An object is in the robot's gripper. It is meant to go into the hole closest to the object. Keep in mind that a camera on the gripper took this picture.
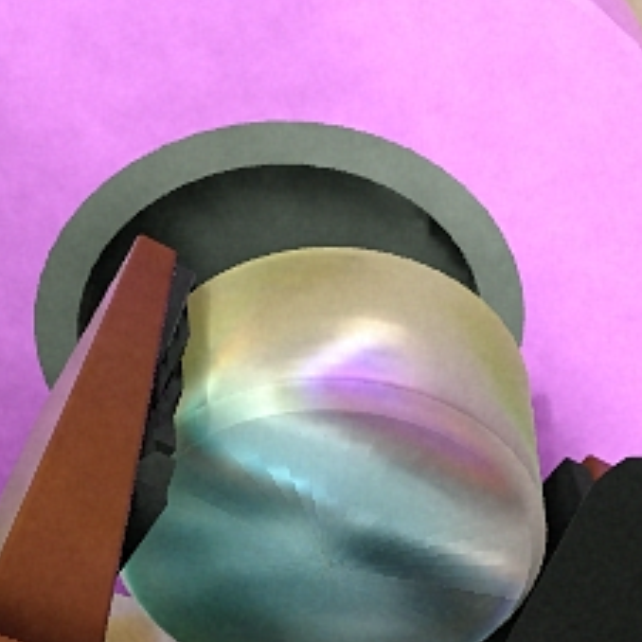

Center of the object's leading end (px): (332, 417)
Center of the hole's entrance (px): (282, 345)
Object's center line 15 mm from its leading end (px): (327, 510)
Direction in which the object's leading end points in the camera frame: [0.01, -0.65, 0.76]
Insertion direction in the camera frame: [-0.06, -0.66, 0.75]
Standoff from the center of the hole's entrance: 0.0081 m
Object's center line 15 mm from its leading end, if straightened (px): (337, 511)
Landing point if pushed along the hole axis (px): (330, 372)
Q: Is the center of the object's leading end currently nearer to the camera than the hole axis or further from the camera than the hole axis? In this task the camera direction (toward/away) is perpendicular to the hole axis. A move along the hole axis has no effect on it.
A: Further
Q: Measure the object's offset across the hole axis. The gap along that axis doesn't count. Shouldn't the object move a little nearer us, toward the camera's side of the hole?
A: Yes
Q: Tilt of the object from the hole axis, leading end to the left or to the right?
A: Right
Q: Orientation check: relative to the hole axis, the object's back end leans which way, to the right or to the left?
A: Left
